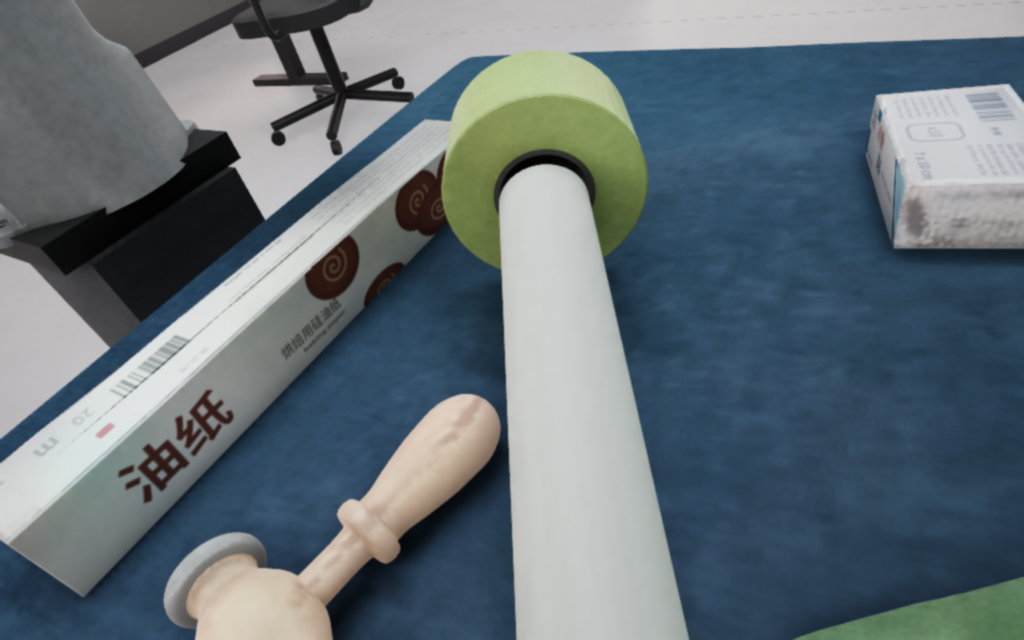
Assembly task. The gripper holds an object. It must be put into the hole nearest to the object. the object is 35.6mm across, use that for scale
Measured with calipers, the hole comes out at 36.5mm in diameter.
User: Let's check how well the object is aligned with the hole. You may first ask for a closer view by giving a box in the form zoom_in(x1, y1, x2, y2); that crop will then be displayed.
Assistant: zoom_in(330, 140, 690, 500)
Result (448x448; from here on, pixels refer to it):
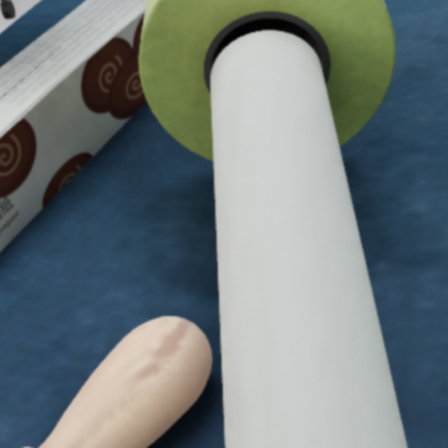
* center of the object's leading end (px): (266, 79)
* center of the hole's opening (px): (267, 70)
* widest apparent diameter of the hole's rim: 113 px
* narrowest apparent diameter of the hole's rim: 98 px
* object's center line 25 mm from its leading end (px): (272, 129)
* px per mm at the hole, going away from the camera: 2.7
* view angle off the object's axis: 35.5°
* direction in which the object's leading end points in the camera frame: [-0.04, -0.72, 0.69]
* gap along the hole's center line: 6.1 mm
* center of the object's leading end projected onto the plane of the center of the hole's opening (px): (265, 69)
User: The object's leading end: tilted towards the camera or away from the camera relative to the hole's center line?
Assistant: towards
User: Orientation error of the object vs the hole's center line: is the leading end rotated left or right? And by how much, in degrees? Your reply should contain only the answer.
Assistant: 1.1° left
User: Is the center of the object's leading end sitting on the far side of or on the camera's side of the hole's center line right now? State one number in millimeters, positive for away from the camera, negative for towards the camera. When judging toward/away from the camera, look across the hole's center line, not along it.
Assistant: -0.4
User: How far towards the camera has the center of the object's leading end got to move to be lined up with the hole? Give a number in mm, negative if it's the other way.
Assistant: -0.4
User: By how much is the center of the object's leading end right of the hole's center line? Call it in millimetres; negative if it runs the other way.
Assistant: -0.6
